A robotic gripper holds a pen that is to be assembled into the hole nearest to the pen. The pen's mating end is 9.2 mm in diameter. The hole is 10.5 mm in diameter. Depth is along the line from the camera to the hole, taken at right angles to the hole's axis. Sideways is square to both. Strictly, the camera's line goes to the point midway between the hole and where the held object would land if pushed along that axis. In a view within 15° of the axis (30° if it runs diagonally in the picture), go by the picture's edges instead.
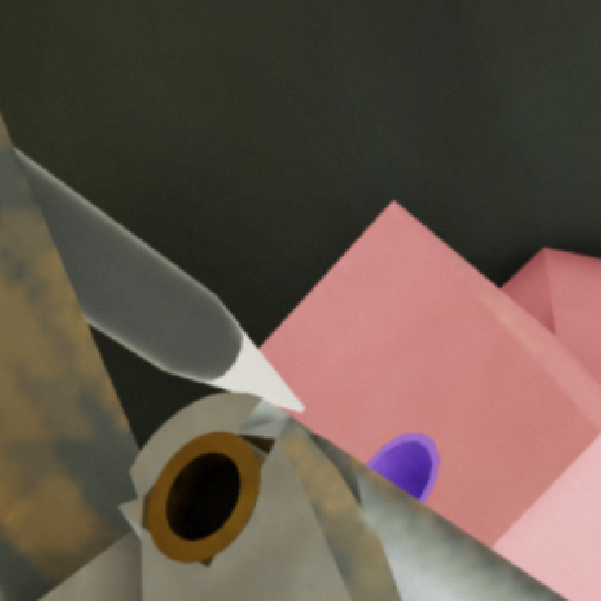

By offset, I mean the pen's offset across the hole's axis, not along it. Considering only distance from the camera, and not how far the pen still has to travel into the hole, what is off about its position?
It is too close to the camera
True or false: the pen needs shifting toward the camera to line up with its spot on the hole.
False
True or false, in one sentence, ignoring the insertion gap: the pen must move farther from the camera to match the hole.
True, it must move farther from the camera.
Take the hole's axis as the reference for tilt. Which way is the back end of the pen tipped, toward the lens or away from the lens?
Toward the lens
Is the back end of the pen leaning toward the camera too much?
Yes
